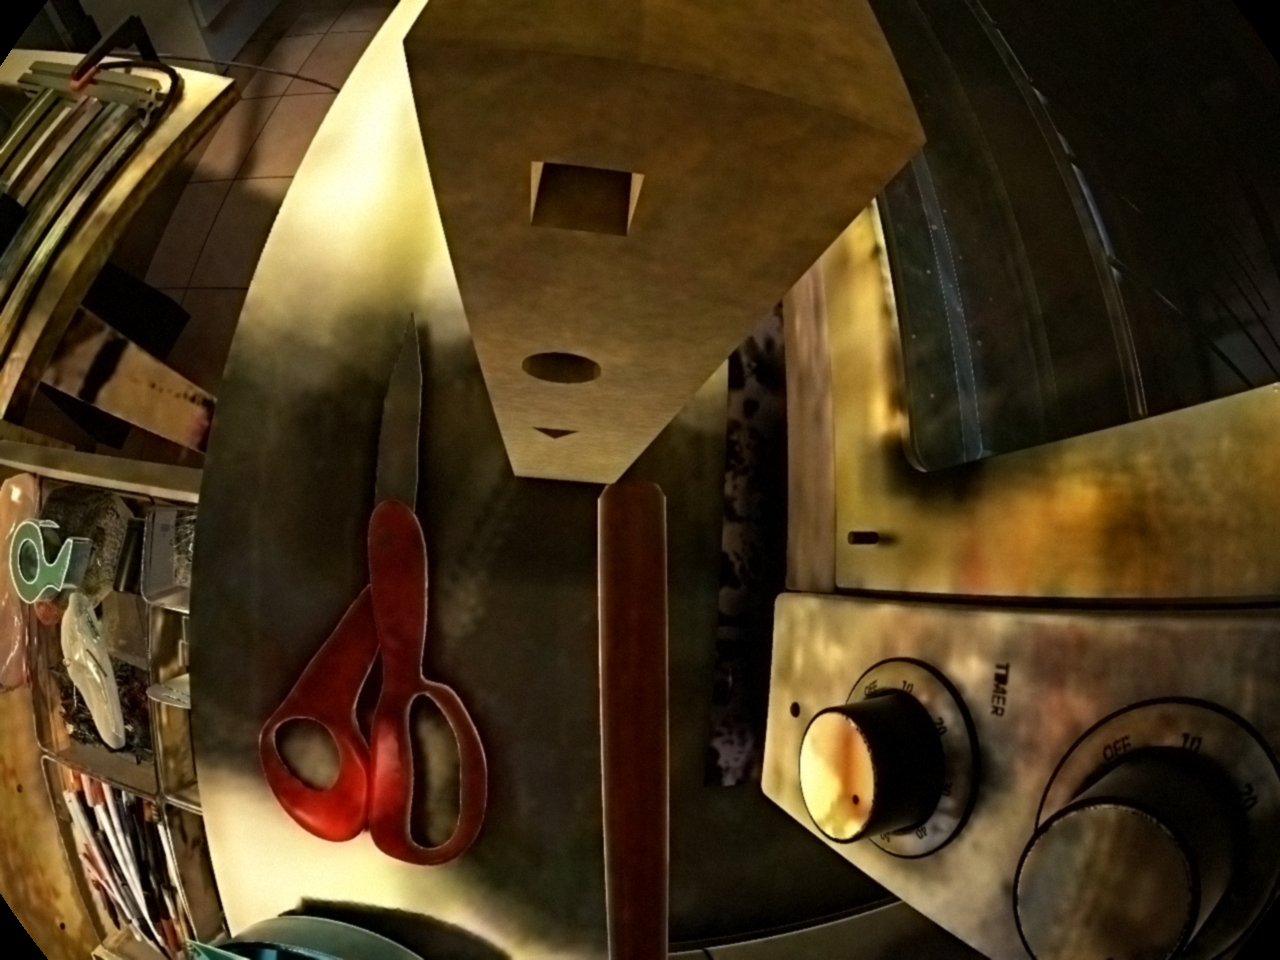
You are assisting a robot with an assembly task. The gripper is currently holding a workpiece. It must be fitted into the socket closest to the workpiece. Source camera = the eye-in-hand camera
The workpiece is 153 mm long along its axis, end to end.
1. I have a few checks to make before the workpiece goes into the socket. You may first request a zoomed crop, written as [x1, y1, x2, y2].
[270, 140, 850, 720]
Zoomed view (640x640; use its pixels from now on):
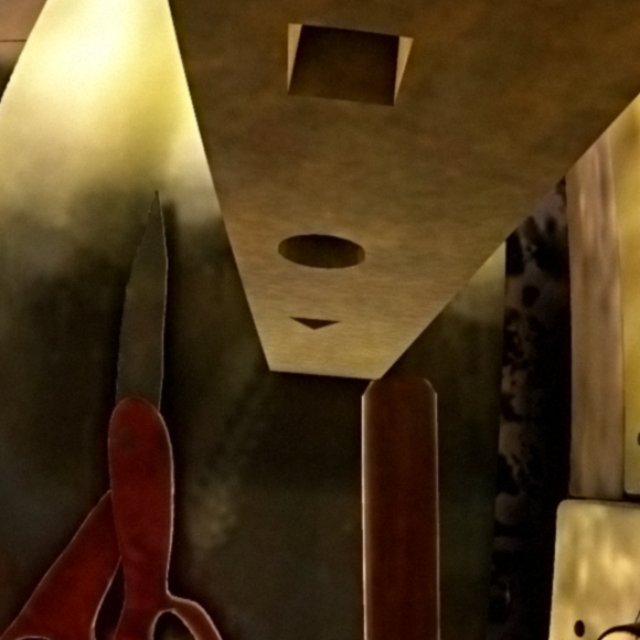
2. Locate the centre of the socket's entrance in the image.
(321, 252)
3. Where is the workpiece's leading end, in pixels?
(399, 381)
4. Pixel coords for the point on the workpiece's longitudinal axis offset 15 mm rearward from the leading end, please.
(400, 507)
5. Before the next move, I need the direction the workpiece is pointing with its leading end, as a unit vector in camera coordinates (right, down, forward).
[-0.01, -0.98, 0.19]
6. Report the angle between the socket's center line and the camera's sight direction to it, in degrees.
69.0
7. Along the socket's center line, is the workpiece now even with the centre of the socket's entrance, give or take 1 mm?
No
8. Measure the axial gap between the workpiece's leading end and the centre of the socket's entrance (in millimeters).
17.2
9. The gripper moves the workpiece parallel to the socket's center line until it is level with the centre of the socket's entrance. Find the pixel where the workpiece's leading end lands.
(407, 247)
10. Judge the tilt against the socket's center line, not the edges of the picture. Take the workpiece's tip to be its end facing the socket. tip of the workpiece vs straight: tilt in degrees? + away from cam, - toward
+1.7°
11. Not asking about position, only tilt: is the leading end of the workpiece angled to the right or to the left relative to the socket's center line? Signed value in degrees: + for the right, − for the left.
-3.6
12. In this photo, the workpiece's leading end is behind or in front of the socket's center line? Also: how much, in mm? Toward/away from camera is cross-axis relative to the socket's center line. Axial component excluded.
4.4 mm in front
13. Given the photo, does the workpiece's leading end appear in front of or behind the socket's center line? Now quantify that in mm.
4.4 mm in front
